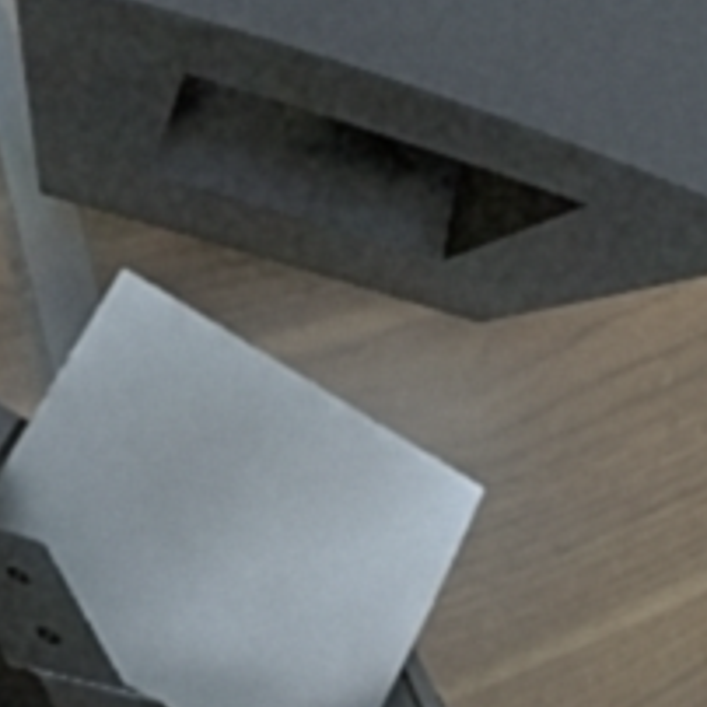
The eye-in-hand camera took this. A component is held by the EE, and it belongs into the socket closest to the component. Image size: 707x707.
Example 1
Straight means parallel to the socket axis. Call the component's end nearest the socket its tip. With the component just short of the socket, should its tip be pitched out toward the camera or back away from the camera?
Out toward the camera
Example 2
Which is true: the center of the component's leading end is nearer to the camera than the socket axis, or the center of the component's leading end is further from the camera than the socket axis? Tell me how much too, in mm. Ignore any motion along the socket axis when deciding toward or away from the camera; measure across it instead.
Unclear from this view: somewhere between 4 mm nearer and 6 mm further. A closer look or another angle would help.
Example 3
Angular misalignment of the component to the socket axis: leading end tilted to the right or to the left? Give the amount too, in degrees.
right, 12°
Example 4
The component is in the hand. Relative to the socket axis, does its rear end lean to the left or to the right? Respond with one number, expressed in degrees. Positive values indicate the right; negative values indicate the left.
-12
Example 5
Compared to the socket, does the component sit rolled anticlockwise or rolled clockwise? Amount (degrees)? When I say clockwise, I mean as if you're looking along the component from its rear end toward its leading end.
clockwise, 3°
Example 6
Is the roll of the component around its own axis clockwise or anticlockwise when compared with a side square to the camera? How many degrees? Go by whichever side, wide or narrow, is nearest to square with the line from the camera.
clockwise, 11°
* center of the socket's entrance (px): [340, 184]
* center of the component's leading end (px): [249, 414]
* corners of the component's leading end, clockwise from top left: [123, 265], [486, 487], [333, 514], [69, 357]
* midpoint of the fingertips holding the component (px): [173, 573]
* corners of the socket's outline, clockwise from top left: [184, 72], [588, 205], [441, 261], [148, 173]
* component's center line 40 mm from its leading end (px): [140, 612]
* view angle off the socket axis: 74°
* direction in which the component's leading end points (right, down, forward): [0.48, -0.82, 0.30]
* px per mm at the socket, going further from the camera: 1.5
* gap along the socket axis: 44 mm
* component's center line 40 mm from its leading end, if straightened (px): [189, 629]
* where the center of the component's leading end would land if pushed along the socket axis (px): [310, 183]
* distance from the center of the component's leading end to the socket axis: 7 mm
